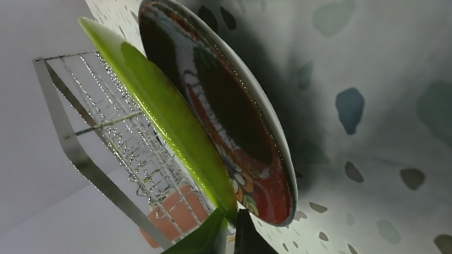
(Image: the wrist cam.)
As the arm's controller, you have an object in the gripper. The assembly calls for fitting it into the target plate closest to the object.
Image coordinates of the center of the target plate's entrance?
[208, 131]

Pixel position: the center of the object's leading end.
[188, 122]

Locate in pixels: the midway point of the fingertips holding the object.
[233, 204]

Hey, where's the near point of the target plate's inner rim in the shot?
[255, 111]

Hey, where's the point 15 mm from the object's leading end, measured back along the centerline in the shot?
[169, 134]

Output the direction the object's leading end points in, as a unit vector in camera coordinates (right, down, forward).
[0.77, -0.58, 0.26]

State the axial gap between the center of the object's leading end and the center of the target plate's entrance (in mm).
6.2 mm

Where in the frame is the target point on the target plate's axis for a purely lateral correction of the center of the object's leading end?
[200, 136]

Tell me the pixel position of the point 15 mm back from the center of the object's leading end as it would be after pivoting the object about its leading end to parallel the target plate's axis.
[169, 133]

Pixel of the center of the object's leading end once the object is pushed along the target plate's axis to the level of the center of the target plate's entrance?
[196, 117]

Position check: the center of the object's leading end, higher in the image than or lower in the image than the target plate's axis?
Higher

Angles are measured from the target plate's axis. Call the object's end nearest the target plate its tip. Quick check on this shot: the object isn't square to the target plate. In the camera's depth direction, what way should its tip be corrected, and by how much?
Away from the camera, 5°

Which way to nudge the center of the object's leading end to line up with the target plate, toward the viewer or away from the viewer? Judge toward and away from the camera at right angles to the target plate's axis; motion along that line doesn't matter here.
Toward

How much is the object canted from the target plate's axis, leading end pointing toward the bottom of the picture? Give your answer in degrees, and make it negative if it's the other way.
-3

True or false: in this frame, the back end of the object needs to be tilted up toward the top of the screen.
True
